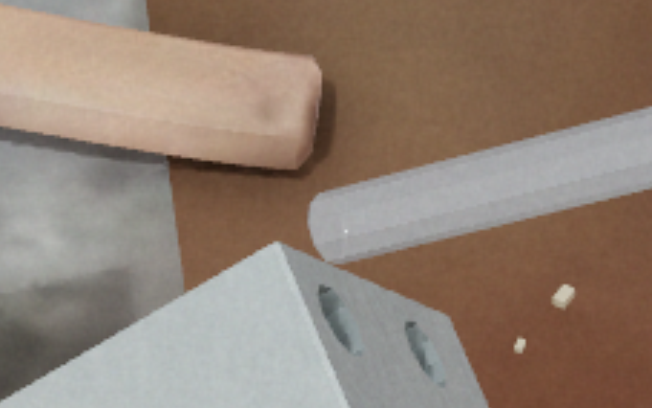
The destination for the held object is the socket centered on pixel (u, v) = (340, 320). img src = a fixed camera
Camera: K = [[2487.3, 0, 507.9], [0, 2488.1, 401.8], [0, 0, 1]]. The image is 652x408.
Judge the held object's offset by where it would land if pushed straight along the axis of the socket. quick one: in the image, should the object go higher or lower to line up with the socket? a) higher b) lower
b

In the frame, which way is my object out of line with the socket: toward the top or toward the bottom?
top

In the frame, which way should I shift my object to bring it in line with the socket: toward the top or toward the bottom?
bottom

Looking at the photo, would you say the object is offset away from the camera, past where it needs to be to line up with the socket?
Yes

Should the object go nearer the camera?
Yes

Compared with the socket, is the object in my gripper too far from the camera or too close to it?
It's too far from the camera.

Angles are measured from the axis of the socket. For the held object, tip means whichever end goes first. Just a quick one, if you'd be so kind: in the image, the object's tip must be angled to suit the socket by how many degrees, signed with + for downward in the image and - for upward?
+14°

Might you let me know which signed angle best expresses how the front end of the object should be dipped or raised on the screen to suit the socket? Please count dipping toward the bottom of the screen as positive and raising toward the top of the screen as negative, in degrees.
+14°

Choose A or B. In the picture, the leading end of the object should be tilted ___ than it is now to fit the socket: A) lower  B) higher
A

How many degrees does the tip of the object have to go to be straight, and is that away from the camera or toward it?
13°, toward the camera
